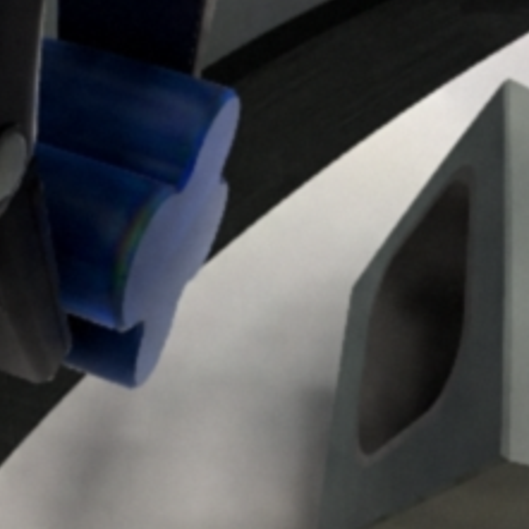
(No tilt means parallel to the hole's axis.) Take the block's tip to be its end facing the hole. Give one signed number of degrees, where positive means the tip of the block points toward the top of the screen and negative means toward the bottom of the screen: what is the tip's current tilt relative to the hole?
-3.1

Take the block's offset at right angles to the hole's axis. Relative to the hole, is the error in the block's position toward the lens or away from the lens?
Toward the lens

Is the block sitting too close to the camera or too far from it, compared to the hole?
Too close

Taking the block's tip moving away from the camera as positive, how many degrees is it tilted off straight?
-9.4°

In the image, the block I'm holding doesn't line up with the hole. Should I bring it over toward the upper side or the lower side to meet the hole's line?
lower
